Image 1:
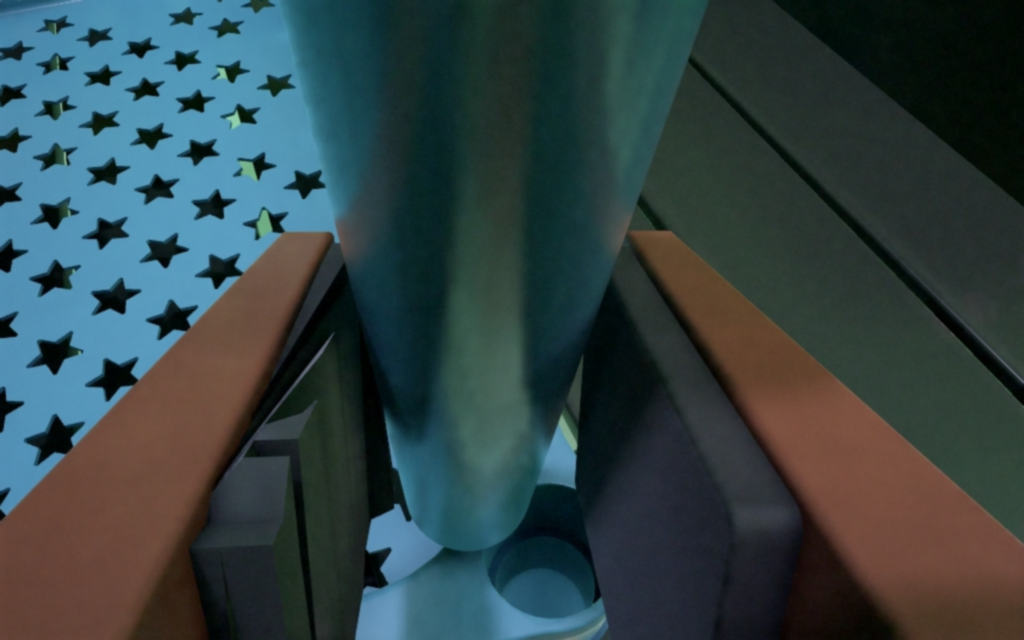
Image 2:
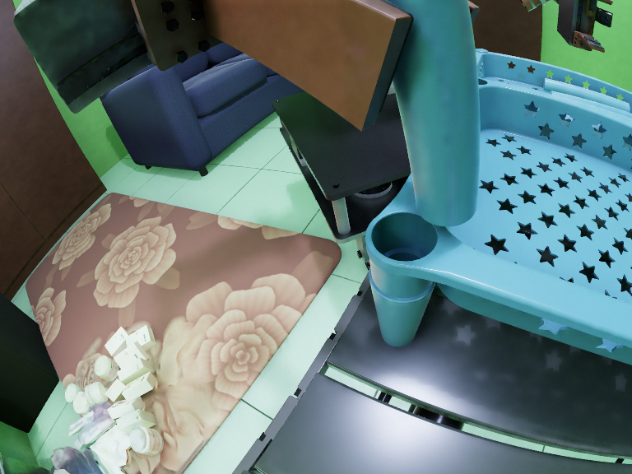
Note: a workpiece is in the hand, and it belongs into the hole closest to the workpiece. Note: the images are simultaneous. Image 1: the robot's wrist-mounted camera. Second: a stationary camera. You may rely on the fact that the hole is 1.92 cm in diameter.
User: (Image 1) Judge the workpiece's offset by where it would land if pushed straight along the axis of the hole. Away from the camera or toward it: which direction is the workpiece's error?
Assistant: Away from the camera.

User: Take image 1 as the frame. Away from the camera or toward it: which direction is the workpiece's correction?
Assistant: Toward the camera.

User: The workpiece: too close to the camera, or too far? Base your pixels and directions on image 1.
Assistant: Too far

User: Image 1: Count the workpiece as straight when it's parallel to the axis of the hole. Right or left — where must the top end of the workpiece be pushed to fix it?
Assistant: It must be pushed to the left.

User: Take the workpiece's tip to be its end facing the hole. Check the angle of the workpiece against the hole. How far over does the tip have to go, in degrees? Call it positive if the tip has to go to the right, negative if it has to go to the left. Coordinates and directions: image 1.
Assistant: +4°

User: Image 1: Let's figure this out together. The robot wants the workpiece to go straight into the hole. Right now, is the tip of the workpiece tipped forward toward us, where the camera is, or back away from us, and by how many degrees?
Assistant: Back away from us, 6 degrees.

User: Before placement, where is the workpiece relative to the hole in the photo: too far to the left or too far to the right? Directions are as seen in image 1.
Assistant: It's too far to the left.

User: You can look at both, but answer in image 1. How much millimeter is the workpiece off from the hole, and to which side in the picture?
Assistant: 12 mm to the left
